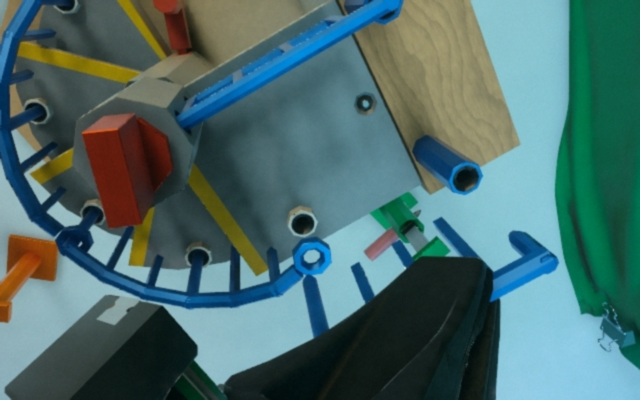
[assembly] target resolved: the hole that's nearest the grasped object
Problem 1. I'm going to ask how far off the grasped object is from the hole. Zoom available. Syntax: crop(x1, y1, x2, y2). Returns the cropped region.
crop(250, 230, 350, 330)
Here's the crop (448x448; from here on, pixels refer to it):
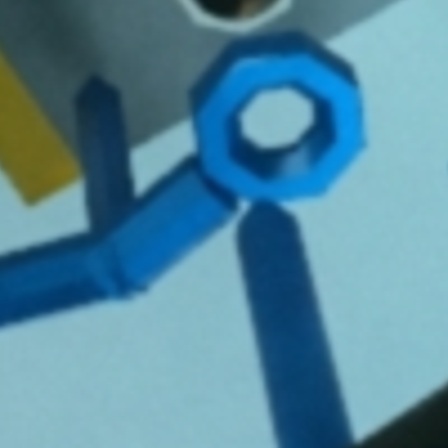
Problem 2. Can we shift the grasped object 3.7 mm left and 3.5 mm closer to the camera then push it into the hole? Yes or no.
No. That move goes the wrong way. Shift the grasped object 3.7 mm right and 3.5 mm closer to the camera. Then guide it straight in.
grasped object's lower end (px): (262, 210)
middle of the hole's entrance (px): (280, 130)
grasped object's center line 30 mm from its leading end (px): (308, 412)
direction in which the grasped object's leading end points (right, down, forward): [-0.15, -0.38, 0.91]
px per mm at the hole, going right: 10.5
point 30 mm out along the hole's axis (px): (333, 312)
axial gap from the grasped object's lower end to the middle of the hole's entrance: 7.1 mm
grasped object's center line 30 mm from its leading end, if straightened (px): (313, 412)
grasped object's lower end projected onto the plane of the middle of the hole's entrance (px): (252, 171)
